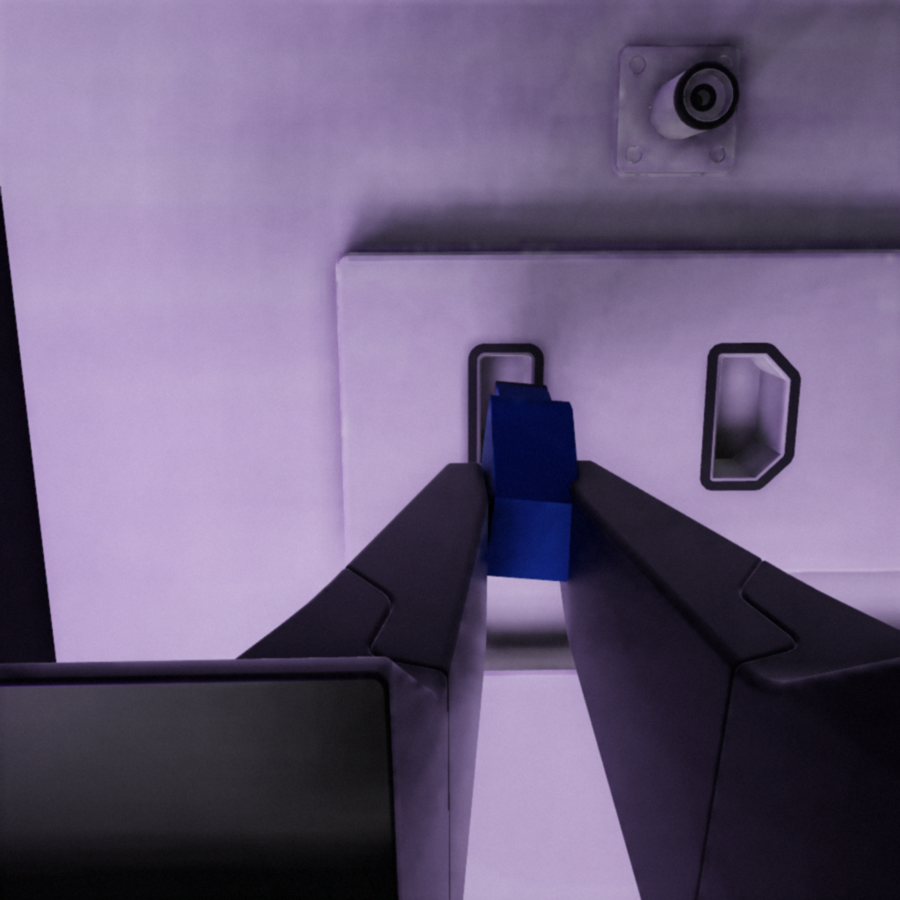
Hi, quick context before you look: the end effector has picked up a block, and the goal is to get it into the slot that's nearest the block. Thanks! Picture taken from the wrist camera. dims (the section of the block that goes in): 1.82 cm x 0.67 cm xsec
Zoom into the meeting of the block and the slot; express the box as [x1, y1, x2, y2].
[340, 230, 690, 580]
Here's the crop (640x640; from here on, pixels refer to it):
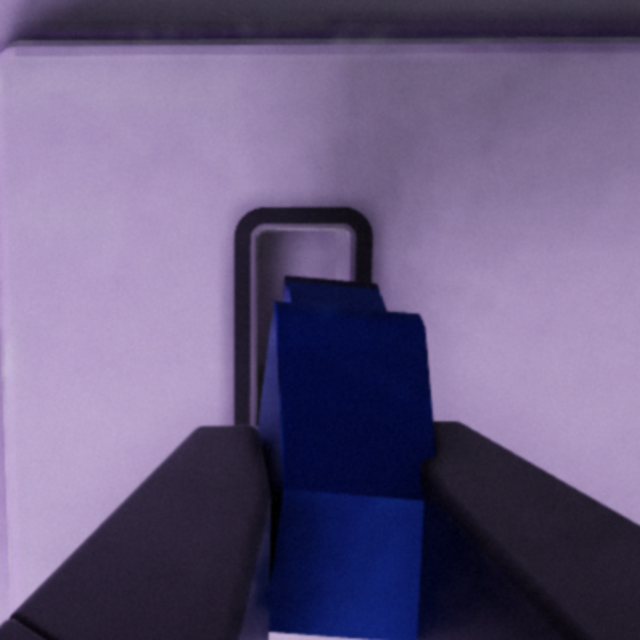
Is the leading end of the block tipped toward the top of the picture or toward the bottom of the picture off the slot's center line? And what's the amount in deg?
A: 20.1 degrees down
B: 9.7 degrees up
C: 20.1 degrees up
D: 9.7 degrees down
B
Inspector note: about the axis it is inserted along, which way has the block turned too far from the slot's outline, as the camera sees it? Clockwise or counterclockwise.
clockwise
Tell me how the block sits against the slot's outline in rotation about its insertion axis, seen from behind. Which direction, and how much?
Clockwise, 5.8 degrees
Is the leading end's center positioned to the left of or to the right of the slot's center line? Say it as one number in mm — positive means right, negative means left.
-0.3
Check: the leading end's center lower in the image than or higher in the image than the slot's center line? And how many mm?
Lower, 0.4 mm
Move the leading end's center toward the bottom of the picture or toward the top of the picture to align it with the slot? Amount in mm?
Up, 0.4 mm
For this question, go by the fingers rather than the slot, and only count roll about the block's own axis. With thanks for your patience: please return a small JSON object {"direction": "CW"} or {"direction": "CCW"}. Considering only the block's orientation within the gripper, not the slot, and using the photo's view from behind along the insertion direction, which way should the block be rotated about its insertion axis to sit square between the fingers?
{"direction": "CCW"}
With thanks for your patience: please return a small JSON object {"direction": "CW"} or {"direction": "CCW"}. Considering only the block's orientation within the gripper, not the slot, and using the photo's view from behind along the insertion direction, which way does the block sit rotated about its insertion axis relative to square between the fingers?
{"direction": "CW"}
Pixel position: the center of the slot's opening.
[302, 348]
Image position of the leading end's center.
[314, 396]
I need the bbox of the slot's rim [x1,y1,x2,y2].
[255, 229, 350, 463]
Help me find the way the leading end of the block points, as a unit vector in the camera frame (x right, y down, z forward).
[-0.02, -0.40, 0.92]
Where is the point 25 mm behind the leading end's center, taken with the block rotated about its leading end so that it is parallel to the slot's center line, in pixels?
[350, 497]
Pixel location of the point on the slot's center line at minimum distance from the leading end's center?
[318, 391]
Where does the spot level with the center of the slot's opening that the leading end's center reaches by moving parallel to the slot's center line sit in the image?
[299, 352]
